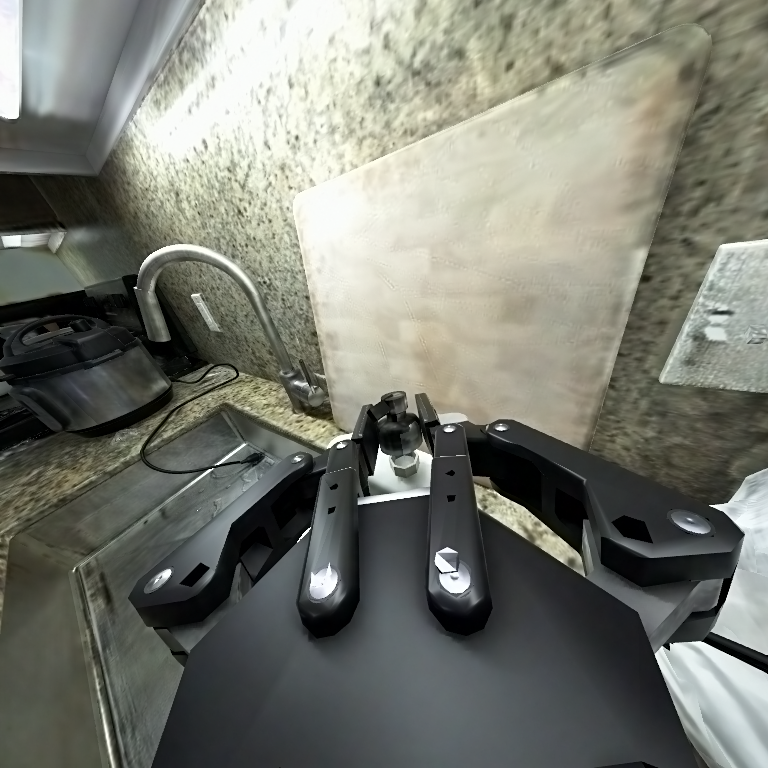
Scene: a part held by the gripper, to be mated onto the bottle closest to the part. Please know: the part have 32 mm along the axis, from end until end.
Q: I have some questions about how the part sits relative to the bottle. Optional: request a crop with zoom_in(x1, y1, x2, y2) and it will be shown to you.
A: zoom_in(330, 380, 490, 540)
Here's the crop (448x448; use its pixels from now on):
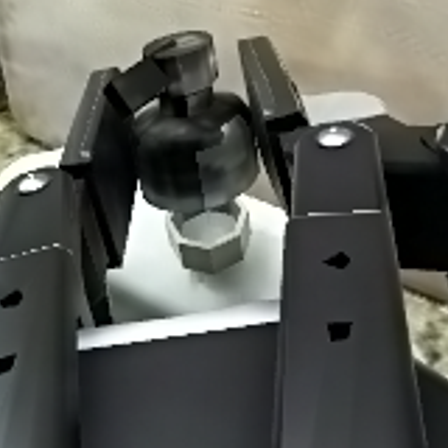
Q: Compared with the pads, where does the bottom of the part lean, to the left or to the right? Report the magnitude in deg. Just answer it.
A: 3° left
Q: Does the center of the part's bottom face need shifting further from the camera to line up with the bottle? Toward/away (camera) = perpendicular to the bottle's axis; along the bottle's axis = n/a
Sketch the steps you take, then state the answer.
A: Bottom at (200, 179), bottle at (205, 214)
Gap along the axis ≈ 20.5 mm
Pushed straight on, it lands at (213, 244)
Its miss has a component of 31.1 px nearer to the camera
Scale that way ≈ 3.49 px/mm
Offset = 31.1 / 3.49 = 8.9 mm
Answer: Yes
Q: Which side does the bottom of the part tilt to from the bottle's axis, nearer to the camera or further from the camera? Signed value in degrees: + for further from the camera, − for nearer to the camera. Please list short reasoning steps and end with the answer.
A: Bottom at (200, 179)
30 mm back along its center line: (177, 44)
If it were straight, that would be at (178, 64)
The difference has a component of 24.6 px further from the camera
At about 3.03 px/mm, that's 24.6 / 3.03 = 8.1 mm
Its upper end leans asin(8.1 / 30) = 16° that way, so its bottom points nearer to the camera
Answer: -16
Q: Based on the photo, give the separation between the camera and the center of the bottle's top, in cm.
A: 16.7 cm
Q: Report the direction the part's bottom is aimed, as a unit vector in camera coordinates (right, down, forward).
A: [0.17, 0.95, 0.27]
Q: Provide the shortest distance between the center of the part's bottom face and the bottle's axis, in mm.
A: 8.9
